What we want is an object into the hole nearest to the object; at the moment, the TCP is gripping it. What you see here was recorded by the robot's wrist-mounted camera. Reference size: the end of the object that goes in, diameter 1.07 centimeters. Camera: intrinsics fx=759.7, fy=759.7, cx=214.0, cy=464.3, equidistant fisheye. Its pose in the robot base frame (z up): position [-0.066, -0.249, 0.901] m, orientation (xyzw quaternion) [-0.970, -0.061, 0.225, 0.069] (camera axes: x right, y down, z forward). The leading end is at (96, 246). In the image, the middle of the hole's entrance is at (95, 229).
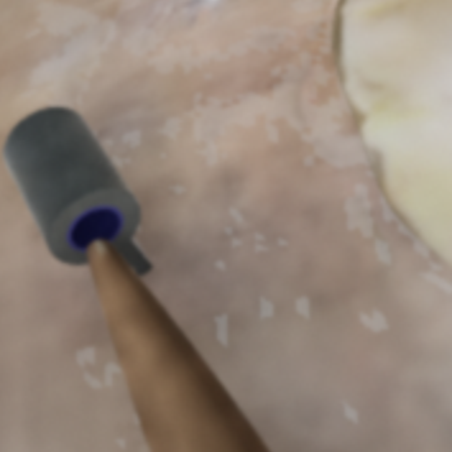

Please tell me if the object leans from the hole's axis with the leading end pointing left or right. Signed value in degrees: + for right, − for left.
+1

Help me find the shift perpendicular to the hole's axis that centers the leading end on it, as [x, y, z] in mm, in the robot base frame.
[1.7, 1.5, 1.6]

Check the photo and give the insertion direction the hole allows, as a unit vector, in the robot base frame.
[-0.64, 0.77, 0.00]

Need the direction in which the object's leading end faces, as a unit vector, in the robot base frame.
[-0.64, 0.77, -0.06]

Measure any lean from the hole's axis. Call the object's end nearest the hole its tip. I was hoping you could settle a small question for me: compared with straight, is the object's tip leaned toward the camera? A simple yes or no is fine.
No

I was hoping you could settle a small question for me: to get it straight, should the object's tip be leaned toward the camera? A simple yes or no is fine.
Yes

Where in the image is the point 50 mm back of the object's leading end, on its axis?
(181, 405)

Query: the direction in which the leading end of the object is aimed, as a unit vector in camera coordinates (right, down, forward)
[-0.43, -0.80, 0.42]

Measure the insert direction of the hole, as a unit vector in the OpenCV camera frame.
[-0.46, -0.81, 0.37]

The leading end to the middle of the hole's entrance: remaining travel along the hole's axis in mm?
3.0 mm

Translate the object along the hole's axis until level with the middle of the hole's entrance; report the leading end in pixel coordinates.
(92, 237)

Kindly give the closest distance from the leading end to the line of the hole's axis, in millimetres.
2.8 mm

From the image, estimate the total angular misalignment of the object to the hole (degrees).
4 deg
